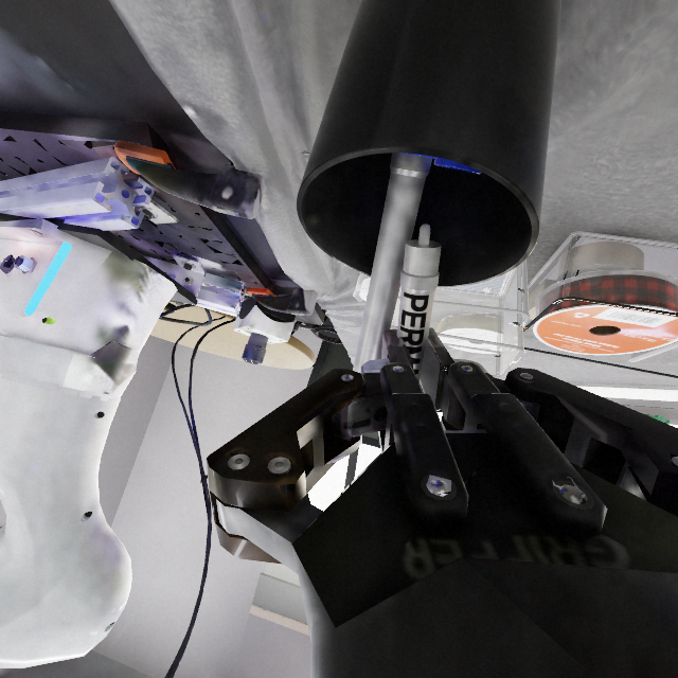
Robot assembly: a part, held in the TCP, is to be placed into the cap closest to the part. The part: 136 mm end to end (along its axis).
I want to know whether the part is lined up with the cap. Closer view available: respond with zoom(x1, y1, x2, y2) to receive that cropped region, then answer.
zoom(330, 130, 600, 400)
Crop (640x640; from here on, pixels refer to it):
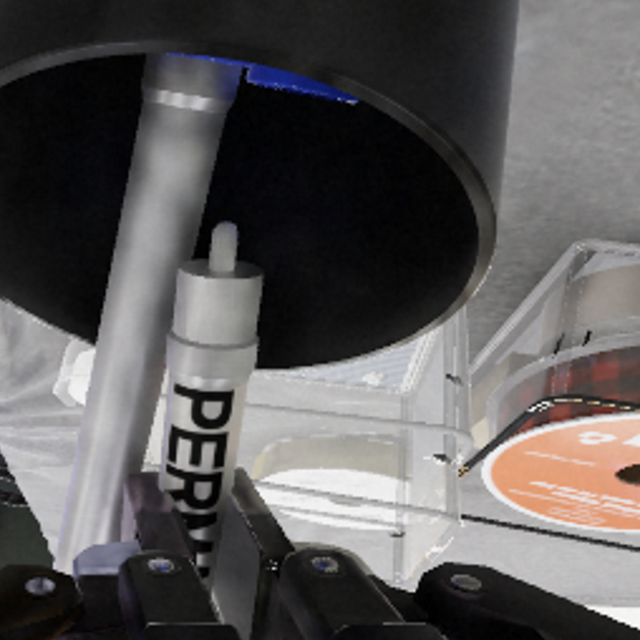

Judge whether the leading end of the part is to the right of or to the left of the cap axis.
Left

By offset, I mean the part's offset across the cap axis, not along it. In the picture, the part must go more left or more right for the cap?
More right

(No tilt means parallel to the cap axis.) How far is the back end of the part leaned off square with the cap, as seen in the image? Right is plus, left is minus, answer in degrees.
9.2°

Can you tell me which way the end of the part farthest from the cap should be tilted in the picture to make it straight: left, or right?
Left

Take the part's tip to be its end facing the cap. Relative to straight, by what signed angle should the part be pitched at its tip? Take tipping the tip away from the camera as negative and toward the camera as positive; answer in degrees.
-4.6°

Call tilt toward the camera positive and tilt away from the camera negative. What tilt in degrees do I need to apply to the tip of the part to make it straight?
-4.6°
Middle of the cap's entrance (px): (300, 92)
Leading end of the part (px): (226, 221)
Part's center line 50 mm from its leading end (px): (193, 495)
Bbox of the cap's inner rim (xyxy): [253, 82, 349, 102]
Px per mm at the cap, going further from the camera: 0.2
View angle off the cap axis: 88.4°
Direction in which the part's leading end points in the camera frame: [0.01, -0.88, -0.48]
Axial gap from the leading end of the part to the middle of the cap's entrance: 20.3 mm
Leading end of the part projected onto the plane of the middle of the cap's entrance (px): (266, 83)
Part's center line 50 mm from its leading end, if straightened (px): (148, 495)
